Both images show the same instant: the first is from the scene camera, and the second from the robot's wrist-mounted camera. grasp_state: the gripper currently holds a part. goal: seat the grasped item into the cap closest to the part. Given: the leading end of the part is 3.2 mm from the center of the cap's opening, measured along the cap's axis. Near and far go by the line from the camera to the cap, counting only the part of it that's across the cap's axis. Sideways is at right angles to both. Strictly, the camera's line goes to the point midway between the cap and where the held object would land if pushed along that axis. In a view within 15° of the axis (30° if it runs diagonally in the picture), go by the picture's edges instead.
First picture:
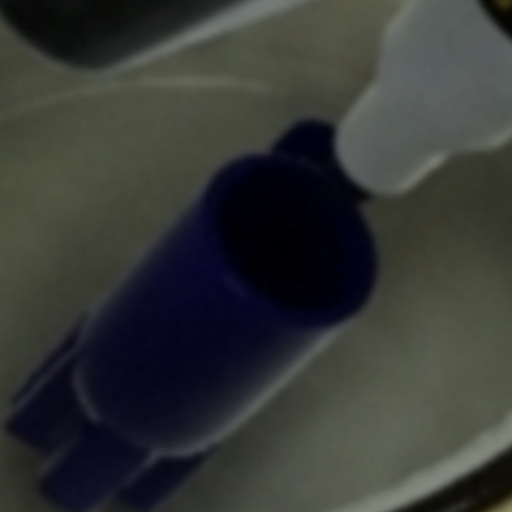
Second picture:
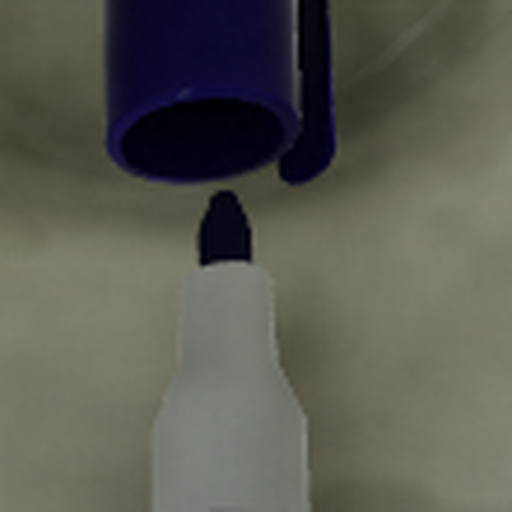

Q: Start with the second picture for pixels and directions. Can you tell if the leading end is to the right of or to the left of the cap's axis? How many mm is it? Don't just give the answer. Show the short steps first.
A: Leading end at [223, 190], cap at [201, 140]
Gap along the axis ≈ 3.2 mm
Pushed straight in, it lands at [222, 151]
Its miss has a component of 20.4 px to the right
Scale that way ≈ 12.5 px/mm
Offset = 20.4 / 12.5 = 1.6 mm
So: 1.6 mm right
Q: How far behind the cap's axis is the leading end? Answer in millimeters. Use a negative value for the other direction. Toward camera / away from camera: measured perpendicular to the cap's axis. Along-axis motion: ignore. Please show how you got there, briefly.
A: The second picture: leading end at [223, 190], cap at [201, 140]
The first picture: leading end at [329, 199], cap at [291, 238]
Let g be the gap along the axis, d the offset away from the second picture's camera, and s the offset to the right in the second picture
s ≈ 1.6 mm
In the second picture it looks 3.9 mm out along the axis: 0.9 g + 0.44 d = 3.9
In the first picture it looks 0.0 mm across the axis (right is positive): 0.58 d - 0.81 s = 0.0
Solving: g = 3.2 mm, d = 2.2 mm
So: 2.2
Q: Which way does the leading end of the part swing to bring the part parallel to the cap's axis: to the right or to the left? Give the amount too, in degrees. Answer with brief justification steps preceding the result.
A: Leading end at [223, 190]
20 mm back along its center line: [228, 432]
If it were straight, that would be at [229, 433]
The difference has a component of 0.9 px to the left
At about 12.47 px/mm, that's 0.9 / 12.47 = 0.1 mm
Its tail end leans asin(0.1 / 20) = 0° that way
So: 0°
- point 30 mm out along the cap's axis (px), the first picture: [482, 47]
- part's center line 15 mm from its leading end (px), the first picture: [423, 106]
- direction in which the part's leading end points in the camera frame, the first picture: [-0.54, 0.45, 0.71]
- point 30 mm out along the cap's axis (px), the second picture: [211, 508]
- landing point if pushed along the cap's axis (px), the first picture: [310, 219]
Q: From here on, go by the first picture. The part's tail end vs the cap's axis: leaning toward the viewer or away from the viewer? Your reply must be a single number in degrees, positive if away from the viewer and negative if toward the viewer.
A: 0
